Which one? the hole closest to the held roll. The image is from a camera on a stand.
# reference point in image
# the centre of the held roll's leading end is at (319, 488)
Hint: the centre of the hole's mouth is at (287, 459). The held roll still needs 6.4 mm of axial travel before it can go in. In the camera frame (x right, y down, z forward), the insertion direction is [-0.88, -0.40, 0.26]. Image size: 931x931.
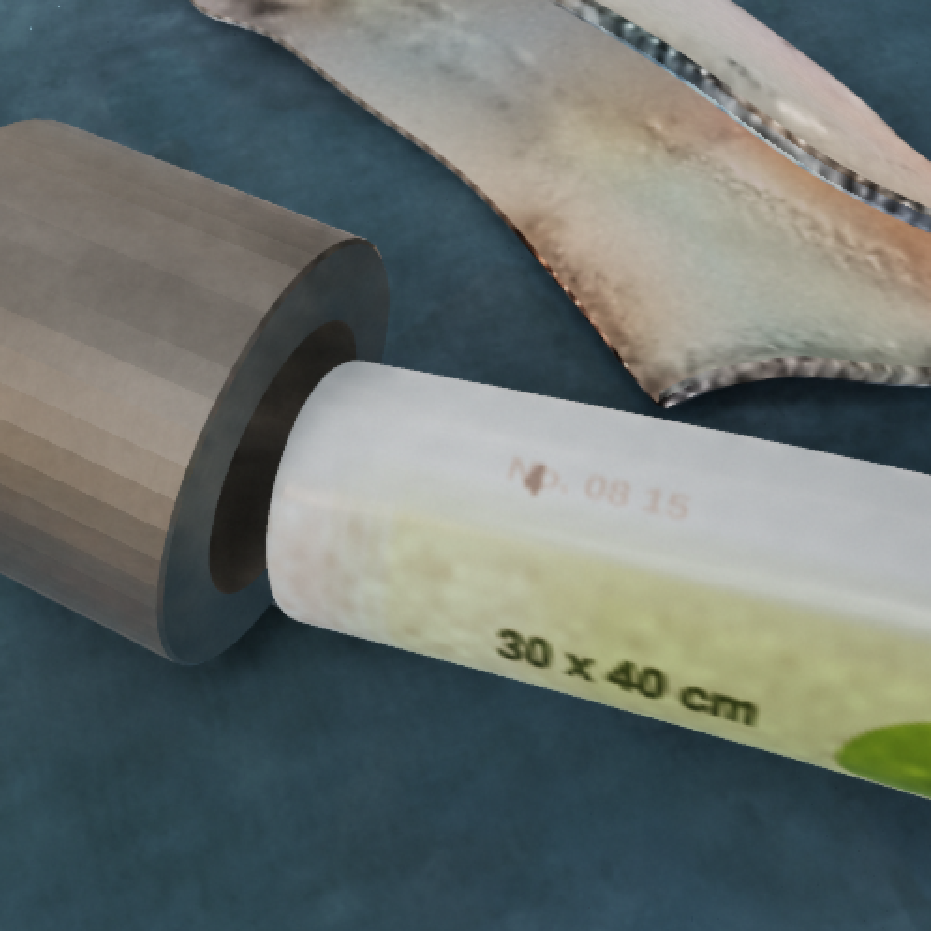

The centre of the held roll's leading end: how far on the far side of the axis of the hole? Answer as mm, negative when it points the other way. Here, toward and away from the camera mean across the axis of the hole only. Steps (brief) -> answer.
Leading end at (319, 488), hole at (287, 459)
Gap along the axis ≈ 6.4 mm
Pushed straight in, it lands at (280, 471)
Its miss has a component of 1.0 px toward the camera
Scale that way ≈ 2.1 px/mm
Offset = 1.0 / 2.1 = 0.5 mm
So: -0.5
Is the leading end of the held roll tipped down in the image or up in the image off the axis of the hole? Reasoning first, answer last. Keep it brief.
Leading end at (319, 488)
50 mm back along its center line: (665, 574)
If it were straight, that would be at (645, 635)
The difference has a component of 63.6 px up in the image
At about 7.52 px/mm, that's 63.6 / 7.52 = 8.5 mm
Its back end leans asin(8.5 / 50) = 10° that way, so its leading end points down in the image
So: down
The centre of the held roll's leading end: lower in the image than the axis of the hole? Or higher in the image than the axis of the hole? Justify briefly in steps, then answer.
Leading end at (319, 488), hole at (287, 459)
Gap along the axis ≈ 6.4 mm
Pushed straight in, it lands at (280, 471)
Its miss has a component of 13.6 px down in the image
Scale that way ≈ 6.83 px/mm
Offset = 13.6 / 6.83 = 2.0 mm
So: lower
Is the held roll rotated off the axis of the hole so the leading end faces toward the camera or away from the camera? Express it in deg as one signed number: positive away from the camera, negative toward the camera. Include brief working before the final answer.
If it were straight, the held roll would be seen about 74° from end-on
It's seen about 70° from end-on
Its back end leans 74 - 70 = 4° toward the camera, so its leading end points away from the camera
So: 4
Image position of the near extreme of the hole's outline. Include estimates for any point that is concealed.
(240, 437)
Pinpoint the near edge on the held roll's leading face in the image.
(272, 470)
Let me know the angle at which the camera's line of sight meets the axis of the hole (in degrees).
72°
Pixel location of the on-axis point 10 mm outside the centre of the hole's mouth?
(347, 486)
